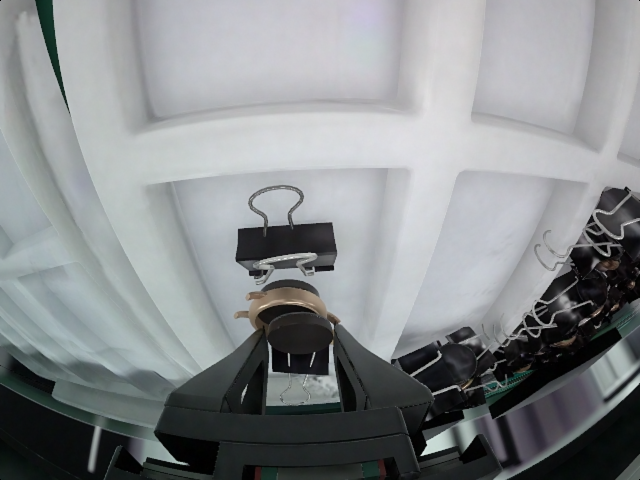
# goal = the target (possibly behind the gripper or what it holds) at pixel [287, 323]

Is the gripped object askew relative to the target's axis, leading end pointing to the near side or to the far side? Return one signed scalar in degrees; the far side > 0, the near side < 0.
-0.5

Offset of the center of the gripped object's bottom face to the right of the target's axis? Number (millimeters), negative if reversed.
6.4

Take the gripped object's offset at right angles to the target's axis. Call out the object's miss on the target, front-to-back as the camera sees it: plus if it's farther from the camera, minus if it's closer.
+4.8 mm
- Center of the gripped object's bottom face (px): x=300, y=329
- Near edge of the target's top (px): x=286, y=301
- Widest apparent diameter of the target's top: 74 px
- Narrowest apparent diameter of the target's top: 40 px
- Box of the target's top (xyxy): [250, 301, 324, 341]
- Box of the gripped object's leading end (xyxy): [268, 311, 331, 343]
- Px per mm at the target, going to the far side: 1.0
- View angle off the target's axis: 57.2 degrees

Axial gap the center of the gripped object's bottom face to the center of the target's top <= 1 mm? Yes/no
Yes
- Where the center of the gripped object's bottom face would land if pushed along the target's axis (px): x=300, y=328
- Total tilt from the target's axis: 0.6 degrees
